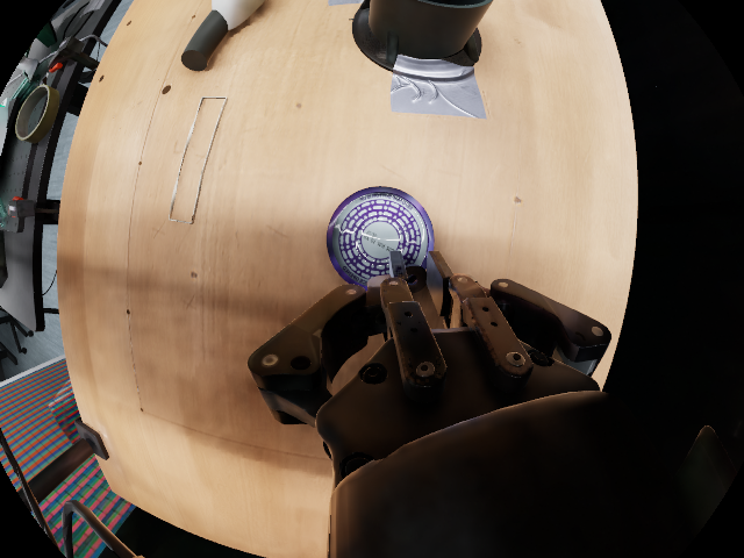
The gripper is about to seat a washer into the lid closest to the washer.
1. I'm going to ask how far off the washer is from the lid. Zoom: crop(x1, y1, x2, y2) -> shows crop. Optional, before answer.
crop(270, 100, 550, 380)
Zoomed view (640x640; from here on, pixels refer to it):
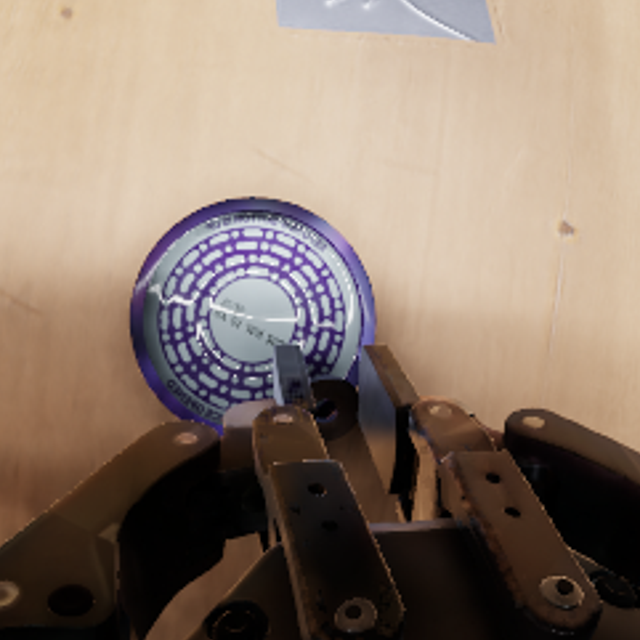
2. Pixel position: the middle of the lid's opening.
(253, 319)
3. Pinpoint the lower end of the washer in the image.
(323, 407)
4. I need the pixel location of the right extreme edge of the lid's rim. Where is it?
(363, 321)
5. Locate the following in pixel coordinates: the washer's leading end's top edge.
(327, 374)
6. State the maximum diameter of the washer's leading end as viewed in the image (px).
74
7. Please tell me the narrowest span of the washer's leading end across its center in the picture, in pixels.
62
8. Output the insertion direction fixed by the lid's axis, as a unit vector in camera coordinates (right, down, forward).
[-0.02, -0.12, 0.99]
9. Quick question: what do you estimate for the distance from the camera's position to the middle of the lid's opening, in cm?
17.5 cm
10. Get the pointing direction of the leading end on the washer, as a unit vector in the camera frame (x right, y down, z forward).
[-0.04, -0.54, 0.84]
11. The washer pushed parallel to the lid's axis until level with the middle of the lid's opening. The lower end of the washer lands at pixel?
(320, 405)
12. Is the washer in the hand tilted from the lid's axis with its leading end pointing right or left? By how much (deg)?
Hard to tell from this view: somewhere between 11 deg left and 68 deg right. A closer look or another angle would help.
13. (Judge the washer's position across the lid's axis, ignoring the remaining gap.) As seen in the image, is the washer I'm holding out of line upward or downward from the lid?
downward
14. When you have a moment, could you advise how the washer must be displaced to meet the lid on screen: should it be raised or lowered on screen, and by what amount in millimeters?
Raised, 23 mm
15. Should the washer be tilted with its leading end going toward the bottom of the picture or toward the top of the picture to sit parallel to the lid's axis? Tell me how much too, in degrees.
Can't tell exactly from this view: probably between 11 deg up and 68 deg down. A closer look or another angle would help.
